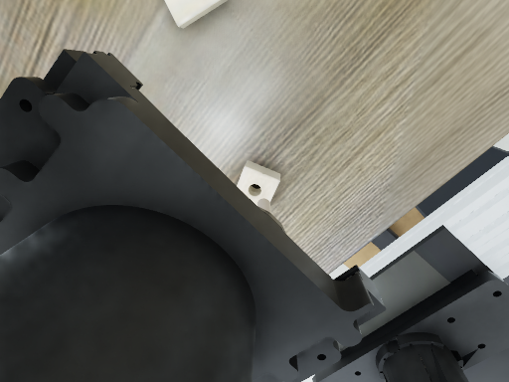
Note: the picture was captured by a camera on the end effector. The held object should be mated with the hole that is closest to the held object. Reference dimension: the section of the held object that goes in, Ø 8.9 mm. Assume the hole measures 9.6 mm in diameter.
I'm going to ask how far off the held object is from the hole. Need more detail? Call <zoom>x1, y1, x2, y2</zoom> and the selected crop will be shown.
<zoom>200, 150, 300, 250</zoom>
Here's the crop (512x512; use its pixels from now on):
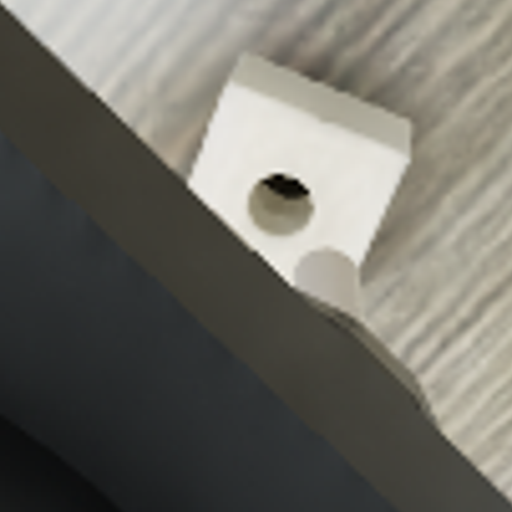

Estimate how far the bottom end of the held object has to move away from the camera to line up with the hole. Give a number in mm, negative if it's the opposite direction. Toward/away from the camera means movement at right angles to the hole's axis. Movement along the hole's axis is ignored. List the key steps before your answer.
Leading end at (325, 275), hole at (280, 206)
Gap along the axis ≈ 23.9 mm
Pushed straight in, it lands at (340, 205)
Its miss has a component of 16.4 px towards the camera
Scale that way ≈ 6.26 px/mm
Offset = 16.4 / 6.26 = 2.6 mm
Answer: 2.6

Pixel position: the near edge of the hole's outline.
(287, 176)

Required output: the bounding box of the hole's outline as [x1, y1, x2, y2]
[247, 175, 312, 236]

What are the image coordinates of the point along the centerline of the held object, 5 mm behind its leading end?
(326, 294)

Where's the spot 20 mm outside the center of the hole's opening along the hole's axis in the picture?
(262, 263)

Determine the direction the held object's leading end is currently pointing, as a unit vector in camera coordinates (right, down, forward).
[0.01, -0.44, 0.90]

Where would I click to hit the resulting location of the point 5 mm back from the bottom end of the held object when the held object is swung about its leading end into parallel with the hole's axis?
(322, 292)

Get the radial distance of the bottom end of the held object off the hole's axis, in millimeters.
9.0 mm
